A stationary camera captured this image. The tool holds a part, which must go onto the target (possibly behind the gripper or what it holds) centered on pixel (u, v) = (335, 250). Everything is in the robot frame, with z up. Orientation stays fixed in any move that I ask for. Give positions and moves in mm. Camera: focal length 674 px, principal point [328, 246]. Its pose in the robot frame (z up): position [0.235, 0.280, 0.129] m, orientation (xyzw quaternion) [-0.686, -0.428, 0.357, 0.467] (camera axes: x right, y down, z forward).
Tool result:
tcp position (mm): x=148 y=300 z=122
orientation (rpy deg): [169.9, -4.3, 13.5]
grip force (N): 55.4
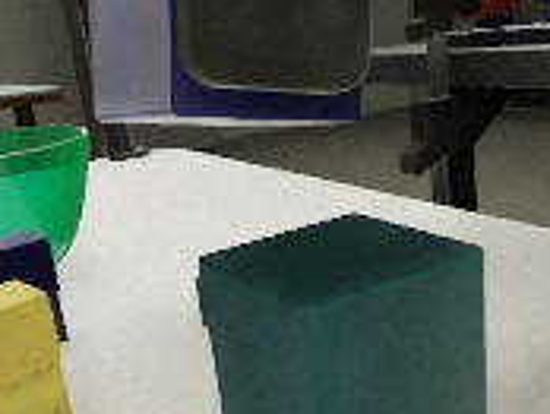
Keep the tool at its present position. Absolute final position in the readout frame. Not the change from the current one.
x=148 y=300 z=122
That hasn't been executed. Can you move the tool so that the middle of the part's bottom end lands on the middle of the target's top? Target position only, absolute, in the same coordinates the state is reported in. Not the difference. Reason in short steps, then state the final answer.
Now at x=148 y=300 z=122
Move by x=14 y=8 z=-15
x: 148 + 14 = 162
y: 300 + 8 = 308
z: 122 - 15 = 107
Answer: x=162 y=308 z=107
